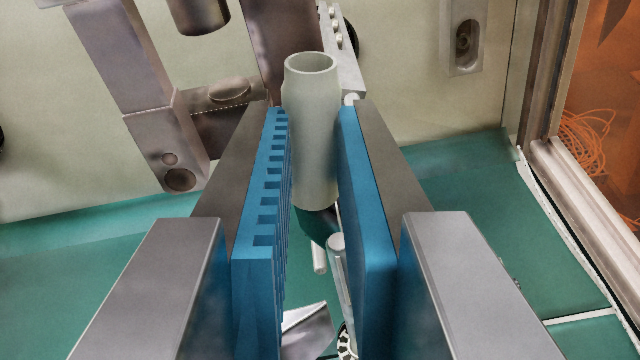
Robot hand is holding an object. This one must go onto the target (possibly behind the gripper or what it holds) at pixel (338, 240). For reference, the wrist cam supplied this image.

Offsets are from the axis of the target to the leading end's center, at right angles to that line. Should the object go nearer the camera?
No
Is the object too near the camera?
Yes
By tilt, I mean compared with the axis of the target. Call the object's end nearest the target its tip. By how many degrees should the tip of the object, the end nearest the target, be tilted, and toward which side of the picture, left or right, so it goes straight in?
9.9° to the right
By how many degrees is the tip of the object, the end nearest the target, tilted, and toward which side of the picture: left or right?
9.9° to the left
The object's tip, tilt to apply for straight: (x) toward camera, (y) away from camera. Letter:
y
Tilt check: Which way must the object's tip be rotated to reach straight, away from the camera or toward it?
The tip must be rotated 3.4° away from the camera.
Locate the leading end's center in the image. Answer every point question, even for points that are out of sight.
(313, 194)
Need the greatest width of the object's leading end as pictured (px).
51 px
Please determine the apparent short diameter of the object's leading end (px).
33 px
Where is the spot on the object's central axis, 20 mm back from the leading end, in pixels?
(311, 114)
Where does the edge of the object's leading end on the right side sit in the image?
(338, 192)
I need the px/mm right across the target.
3.8
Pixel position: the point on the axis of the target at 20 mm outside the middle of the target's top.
(326, 187)
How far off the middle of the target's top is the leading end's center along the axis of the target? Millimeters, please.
25.2 mm
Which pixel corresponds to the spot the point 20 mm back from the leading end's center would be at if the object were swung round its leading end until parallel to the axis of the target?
(294, 120)
